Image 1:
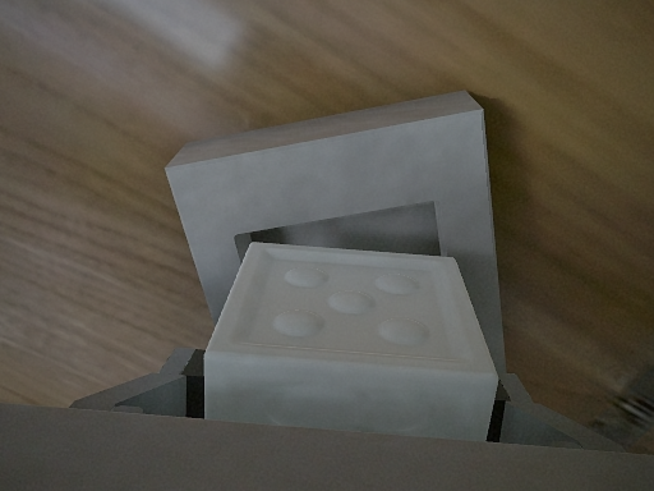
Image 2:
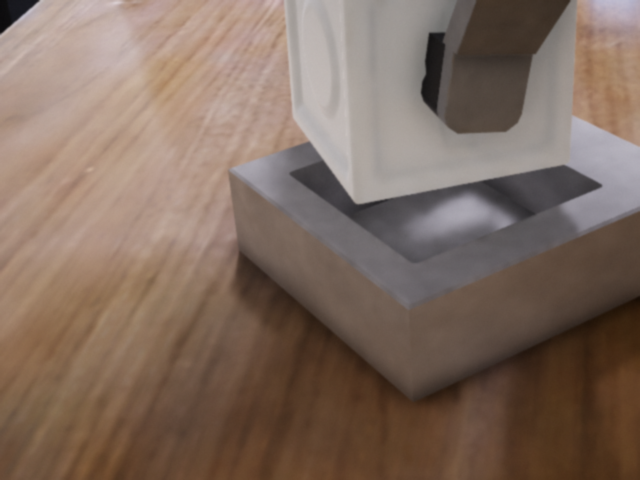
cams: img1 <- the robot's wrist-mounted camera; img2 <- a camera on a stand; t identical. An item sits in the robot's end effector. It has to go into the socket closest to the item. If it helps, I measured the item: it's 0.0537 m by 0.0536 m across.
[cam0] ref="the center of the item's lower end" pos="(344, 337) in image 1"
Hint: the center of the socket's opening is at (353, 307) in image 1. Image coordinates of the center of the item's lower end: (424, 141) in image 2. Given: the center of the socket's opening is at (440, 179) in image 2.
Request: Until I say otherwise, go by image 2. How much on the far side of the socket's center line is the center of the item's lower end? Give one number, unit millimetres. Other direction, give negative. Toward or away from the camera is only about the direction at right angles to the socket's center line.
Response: 0.9
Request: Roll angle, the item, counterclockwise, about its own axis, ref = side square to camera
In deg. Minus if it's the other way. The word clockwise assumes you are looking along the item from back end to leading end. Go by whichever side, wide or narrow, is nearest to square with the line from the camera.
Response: 20.6
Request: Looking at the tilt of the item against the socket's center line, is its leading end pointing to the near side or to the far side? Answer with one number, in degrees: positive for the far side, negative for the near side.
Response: -1.8
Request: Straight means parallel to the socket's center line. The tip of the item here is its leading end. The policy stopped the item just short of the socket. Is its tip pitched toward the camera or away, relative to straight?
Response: Its tip is pitched toward the camera.
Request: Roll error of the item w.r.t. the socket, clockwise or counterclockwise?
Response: clockwise
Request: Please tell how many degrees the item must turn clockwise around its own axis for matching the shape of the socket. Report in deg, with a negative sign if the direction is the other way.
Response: -14.7
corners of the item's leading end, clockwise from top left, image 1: (249, 240), (456, 255), (429, 422), (247, 408)
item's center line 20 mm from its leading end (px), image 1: (343, 379)
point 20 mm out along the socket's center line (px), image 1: (354, 347)
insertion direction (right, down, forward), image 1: [0.02, -0.42, 0.91]
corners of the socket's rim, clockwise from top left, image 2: (287, 173), (462, 111), (604, 185), (413, 264)
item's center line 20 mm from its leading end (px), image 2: (422, 65)
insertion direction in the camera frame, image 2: [0.08, 0.85, 0.51]
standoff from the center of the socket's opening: 10.5 mm
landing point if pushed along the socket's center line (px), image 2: (425, 178)
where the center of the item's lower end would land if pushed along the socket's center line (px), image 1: (344, 317)
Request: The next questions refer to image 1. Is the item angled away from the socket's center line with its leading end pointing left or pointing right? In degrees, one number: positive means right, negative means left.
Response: 1.2
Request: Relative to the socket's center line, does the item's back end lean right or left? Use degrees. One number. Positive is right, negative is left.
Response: -1.2
